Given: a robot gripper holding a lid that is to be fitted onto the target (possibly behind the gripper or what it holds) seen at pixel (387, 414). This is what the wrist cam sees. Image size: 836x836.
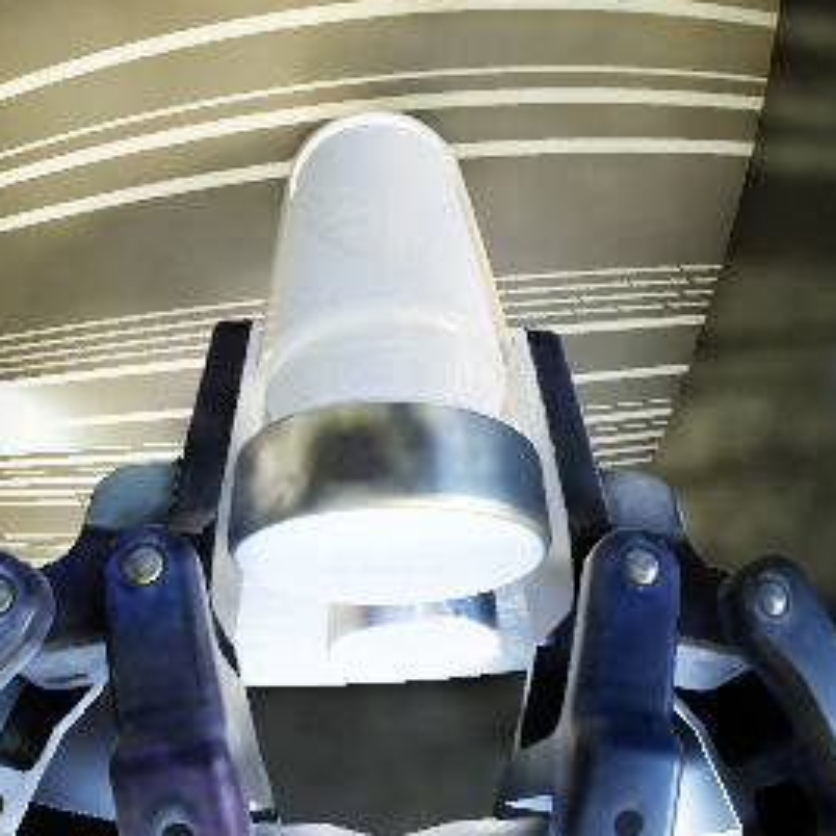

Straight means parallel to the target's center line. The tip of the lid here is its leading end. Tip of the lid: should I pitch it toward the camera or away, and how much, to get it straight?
Away, 9°
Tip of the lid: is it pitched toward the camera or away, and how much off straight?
Toward, 9°
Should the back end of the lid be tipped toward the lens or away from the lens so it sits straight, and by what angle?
Toward the lens, 9°
